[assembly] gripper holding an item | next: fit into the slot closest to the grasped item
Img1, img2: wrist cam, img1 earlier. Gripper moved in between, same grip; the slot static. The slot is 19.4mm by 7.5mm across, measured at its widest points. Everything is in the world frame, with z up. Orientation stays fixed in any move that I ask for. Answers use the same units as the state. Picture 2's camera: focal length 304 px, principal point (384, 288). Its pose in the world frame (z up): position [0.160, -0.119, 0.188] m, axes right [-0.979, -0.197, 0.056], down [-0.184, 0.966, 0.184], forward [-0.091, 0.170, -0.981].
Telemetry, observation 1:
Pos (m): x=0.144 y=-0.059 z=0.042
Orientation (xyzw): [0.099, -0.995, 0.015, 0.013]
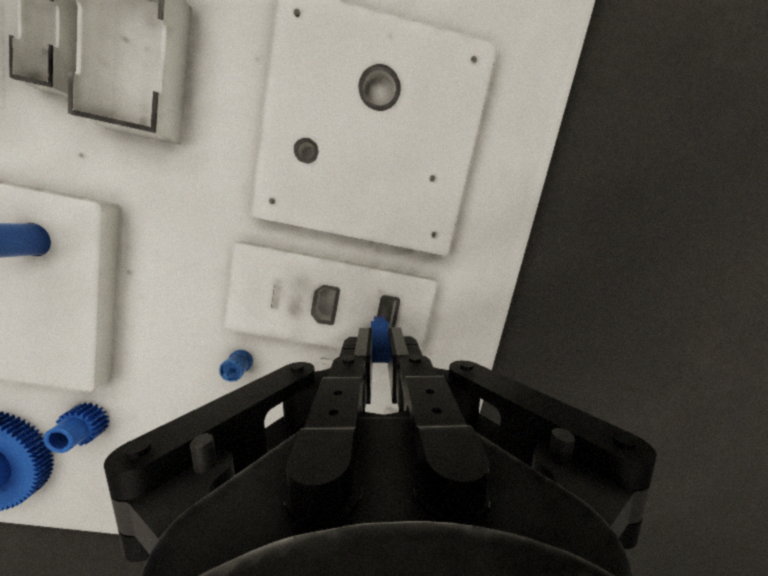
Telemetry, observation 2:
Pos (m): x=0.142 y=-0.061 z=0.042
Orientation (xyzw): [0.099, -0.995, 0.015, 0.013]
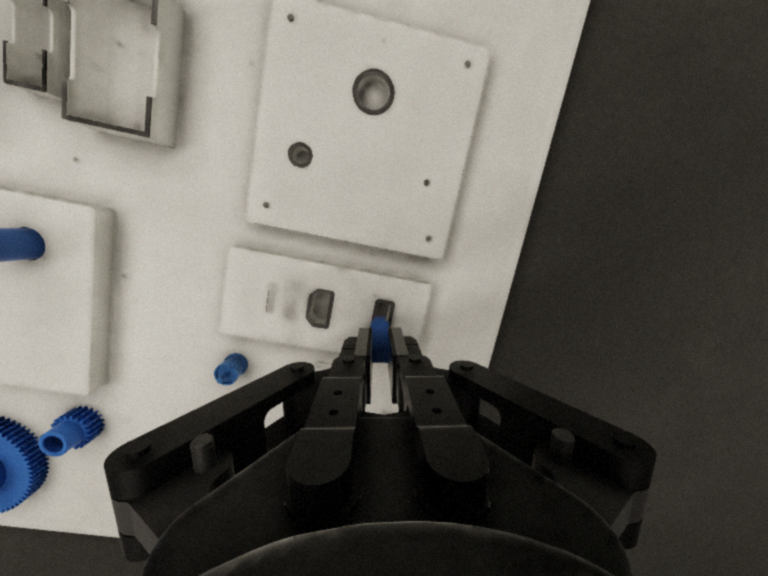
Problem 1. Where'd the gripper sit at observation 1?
x=0.144 y=-0.059 z=0.042

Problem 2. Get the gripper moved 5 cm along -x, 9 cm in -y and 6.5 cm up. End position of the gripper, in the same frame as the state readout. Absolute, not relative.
x=0.092 y=-0.151 z=0.107

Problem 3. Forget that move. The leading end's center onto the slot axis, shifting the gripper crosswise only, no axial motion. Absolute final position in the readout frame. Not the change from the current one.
x=0.141 y=-0.067 z=0.042

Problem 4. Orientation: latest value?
[0.099, -0.995, 0.015, 0.013]
